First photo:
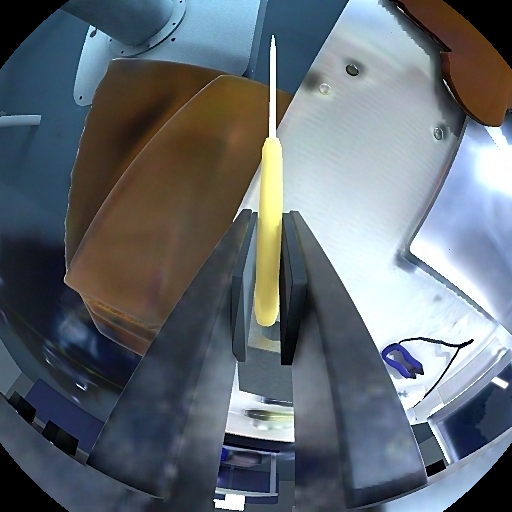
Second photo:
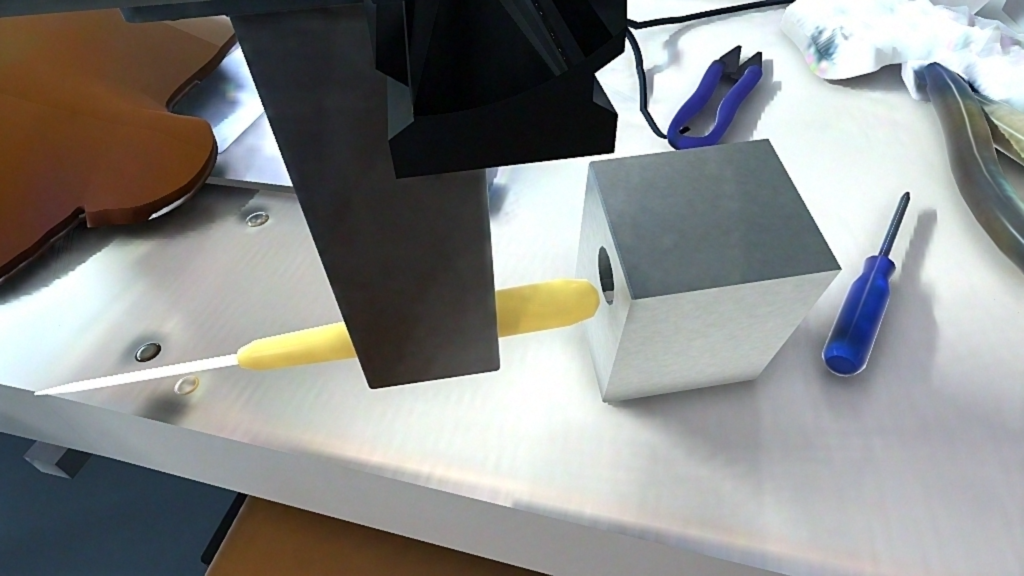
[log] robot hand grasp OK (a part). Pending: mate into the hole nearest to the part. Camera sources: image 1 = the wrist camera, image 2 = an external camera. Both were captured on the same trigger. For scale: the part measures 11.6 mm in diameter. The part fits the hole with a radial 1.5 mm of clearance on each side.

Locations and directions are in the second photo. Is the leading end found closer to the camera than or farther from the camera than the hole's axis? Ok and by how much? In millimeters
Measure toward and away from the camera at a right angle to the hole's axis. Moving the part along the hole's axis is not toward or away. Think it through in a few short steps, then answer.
The second photo: leading end at x=597, y=296, hole at x=605, y=275
The first photo: leading end at x=265, y=323, hole at x=275, y=330
Let g be the gap along the axis, d the offset away from the second photo's camera, and s the offset downward in the second photo
s ≈ 4.7 mm
In the second photo it looks 2.6 mm out along the axis: 0.97 g + 0.22 d = 2.6
In the first photo it looks -5.2 mm across the axis (right is positive): 0.64 d - 0.77 s = -5.2
Solving: g = 3.2 mm, d = -2.5 mm
=> Closer, 2.5 mm

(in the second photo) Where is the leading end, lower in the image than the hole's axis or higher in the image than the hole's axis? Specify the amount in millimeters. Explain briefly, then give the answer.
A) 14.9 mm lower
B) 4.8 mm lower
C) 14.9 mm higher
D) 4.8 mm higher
Leading end at x=597, y=296, hole at x=605, y=275
Gap along the axis ≈ 3.2 mm
Pushed straight in, it lands at x=611, y=294
Its miss has a component of 19.8 px down in the image
Scale that way ≈ 4.16 px/mm
Offset = 19.8 / 4.16 = 4.8 mm
=> B

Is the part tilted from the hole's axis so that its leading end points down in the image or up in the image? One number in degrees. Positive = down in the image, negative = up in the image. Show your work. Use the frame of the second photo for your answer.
Leading end at x=597, y=296
50 mm back along its center line: x=388, y=333
If it were straight, that would be at x=387, y=327
The difference has a component of 5.9 px down in the image
At about 4.3 px/mm, that's 5.9 / 4.3 = 1.4 mm
Its tail end leans asin(1.4 / 50) = 2° that way, so its leading end points up in the image
=> -2

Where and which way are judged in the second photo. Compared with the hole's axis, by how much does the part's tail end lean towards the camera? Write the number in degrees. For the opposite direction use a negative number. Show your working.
If it were straight, the part would be seen about 78° from end-on
It's seen about 79° from end-on
Its tail end leans 79 - 78 = 1° farther from the camera, so its leading end points closer to the camera
=> -1
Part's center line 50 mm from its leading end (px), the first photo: x=269, y=225
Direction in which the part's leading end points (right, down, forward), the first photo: [-0.01, 0.92, 0.40]
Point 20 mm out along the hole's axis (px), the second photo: x=524, y=287
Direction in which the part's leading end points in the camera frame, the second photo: [0.98, -0.17, 0.06]
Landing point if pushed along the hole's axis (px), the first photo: x=265, y=327

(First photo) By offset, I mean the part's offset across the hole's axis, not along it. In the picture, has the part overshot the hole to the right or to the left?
It has overshot to the left.

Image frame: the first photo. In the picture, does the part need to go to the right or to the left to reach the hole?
It needs to go to the right.
